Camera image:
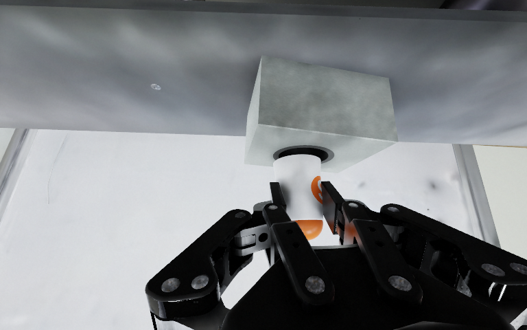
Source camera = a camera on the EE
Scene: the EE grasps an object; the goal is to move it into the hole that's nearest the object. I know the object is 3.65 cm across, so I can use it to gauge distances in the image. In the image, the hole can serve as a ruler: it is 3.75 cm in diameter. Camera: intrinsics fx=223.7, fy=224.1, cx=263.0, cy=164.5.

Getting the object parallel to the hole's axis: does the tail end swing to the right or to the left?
Left
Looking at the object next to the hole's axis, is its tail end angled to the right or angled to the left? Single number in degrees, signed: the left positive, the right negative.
-4
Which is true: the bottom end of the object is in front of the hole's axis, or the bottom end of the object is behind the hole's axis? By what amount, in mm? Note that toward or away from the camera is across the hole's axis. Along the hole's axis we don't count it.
Can't tell exactly from this view: somewhere between 3 mm in front and 7 mm behind. A closer look or another angle would help.
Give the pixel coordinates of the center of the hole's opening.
(302, 156)
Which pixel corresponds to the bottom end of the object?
(296, 162)
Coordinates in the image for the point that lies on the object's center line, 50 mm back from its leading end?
(302, 229)
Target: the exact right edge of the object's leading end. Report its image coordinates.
(320, 160)
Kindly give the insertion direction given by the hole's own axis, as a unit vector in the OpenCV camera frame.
[0.04, -0.95, 0.30]
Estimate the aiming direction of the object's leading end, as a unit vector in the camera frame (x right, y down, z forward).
[-0.03, -0.95, 0.32]
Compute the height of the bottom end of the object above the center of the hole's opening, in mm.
4 mm
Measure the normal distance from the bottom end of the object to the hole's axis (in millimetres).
6 mm
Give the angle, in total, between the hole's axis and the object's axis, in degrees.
4°
